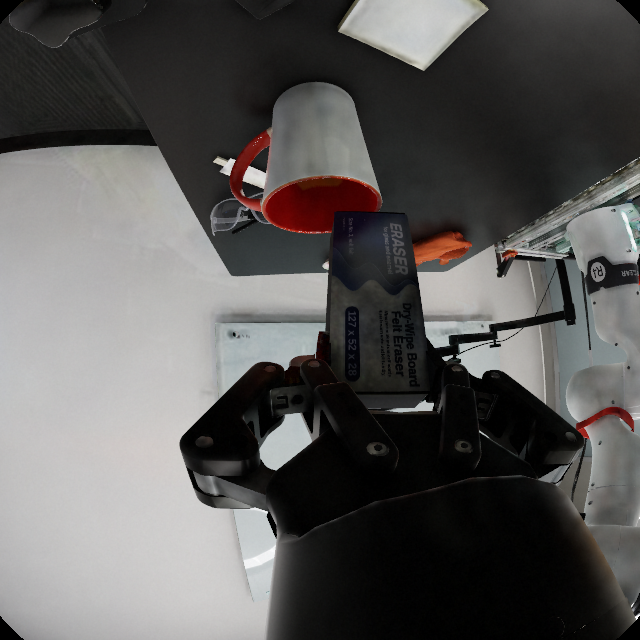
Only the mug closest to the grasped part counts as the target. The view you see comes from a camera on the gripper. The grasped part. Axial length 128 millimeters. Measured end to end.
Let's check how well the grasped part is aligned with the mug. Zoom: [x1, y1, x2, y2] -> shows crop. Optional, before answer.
[180, 180, 490, 490]
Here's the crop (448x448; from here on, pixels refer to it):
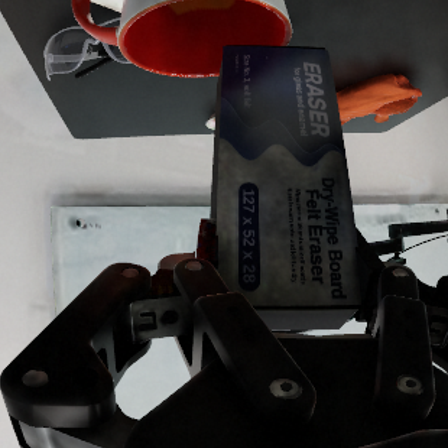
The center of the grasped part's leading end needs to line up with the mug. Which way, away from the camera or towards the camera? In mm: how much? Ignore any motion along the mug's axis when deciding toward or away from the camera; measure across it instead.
towards, 4.0 mm
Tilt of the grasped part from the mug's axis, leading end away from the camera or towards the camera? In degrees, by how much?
away, 24°
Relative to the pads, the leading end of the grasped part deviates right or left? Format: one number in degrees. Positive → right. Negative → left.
-2
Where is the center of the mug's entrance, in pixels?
(205, 43)
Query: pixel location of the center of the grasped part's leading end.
(269, 66)
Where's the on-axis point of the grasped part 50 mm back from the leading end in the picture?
(278, 142)
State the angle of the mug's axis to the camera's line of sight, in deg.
62°
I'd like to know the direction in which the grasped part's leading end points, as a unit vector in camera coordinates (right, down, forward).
[0.02, -0.86, 0.51]
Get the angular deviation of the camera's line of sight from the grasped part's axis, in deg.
42°
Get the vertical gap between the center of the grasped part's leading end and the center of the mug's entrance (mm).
14.7 mm
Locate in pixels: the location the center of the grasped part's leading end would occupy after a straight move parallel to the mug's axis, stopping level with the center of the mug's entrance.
(266, 41)
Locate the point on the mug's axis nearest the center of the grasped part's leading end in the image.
(207, 68)
